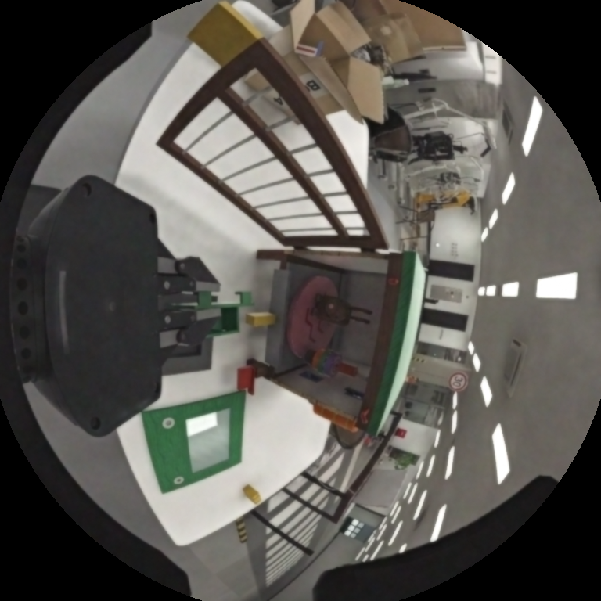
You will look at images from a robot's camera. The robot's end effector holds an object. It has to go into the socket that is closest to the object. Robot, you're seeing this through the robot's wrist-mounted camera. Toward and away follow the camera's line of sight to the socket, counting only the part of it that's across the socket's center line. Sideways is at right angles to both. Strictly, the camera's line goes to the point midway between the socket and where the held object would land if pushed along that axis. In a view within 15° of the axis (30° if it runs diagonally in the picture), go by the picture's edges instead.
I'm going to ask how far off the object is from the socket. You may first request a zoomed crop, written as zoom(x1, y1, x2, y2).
zoom(120, 240, 270, 390)
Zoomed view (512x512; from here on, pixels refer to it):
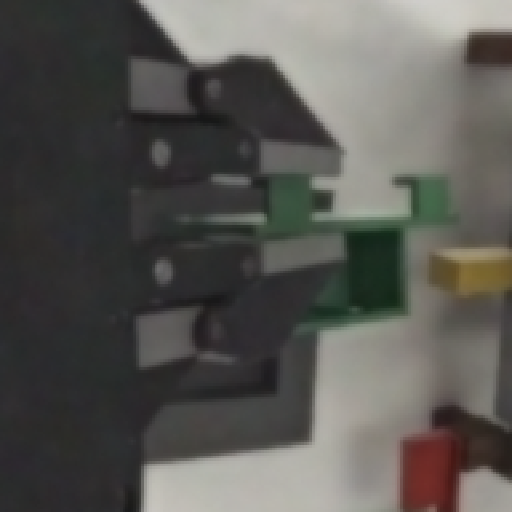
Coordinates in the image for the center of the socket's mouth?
(183, 347)
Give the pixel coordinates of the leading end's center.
(265, 267)
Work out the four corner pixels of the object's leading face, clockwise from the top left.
(166, 219), (347, 212), (351, 306), (173, 331)
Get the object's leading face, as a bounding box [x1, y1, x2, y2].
[166, 212, 351, 331]
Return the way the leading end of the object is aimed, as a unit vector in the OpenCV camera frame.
[-0.83, 0.00, 0.55]
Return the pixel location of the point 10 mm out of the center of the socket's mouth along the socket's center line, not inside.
(194, 357)
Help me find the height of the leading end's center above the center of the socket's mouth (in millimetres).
11.7 mm
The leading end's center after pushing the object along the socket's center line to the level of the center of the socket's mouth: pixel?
(249, 259)
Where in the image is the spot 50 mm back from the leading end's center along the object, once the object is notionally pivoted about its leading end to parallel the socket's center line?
(352, 311)
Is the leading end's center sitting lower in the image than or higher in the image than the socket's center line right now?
higher
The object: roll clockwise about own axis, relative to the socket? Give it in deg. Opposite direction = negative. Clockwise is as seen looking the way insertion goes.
-4.5
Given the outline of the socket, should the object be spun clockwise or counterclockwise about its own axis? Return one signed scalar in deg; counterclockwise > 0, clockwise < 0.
-4.5
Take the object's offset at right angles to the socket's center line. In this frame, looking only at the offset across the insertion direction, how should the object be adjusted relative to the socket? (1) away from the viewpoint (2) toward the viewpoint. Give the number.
2
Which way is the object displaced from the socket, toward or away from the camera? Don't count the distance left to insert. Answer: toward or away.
away
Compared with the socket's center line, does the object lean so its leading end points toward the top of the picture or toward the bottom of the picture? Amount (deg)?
down, 9.5 deg
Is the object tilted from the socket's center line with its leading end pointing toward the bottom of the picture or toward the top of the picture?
down
